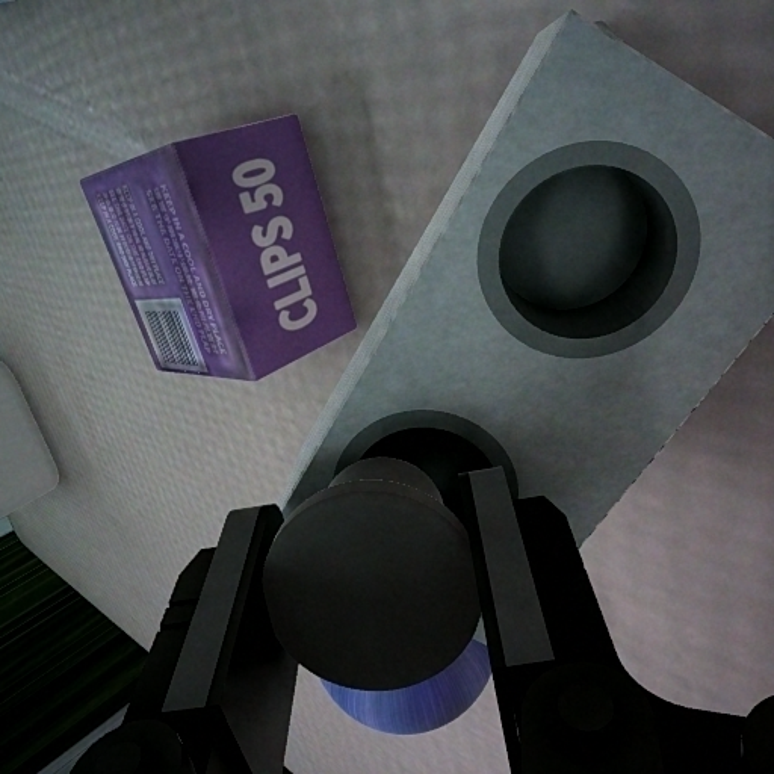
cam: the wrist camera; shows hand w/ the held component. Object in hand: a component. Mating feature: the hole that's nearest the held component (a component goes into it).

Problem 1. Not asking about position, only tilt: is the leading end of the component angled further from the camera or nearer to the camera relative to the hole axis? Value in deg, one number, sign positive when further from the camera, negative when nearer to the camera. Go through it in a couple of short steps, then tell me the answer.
If it were straight, the component would be seen about 33° from end-on
It's seen about 25° from end-on
Its rear end leans 33 - 25 = 8° nearer to the camera, so its leading end points further from the camera
Answer: 8
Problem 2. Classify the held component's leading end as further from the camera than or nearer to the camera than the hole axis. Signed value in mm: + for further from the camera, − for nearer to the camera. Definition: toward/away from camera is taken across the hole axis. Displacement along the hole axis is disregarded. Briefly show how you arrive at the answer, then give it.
Leading end at [383, 512], hole at [424, 494]
Gap along the axis ≈ 2.0 mm
Pushed straight in, it lands at [384, 505]
Its miss has a component of 16.1 px further from the camera
Scale that way ≈ 4.89 px/mm
Offset = 16.1 / 4.89 = 3.3 mm
Answer: 3.3
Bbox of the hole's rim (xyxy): [350, 427, 499, 555]
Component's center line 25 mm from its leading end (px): [372, 588]
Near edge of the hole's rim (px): [432, 427]
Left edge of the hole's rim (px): [350, 486]
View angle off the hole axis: 31°
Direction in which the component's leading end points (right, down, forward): [0.06, -0.25, 0.97]
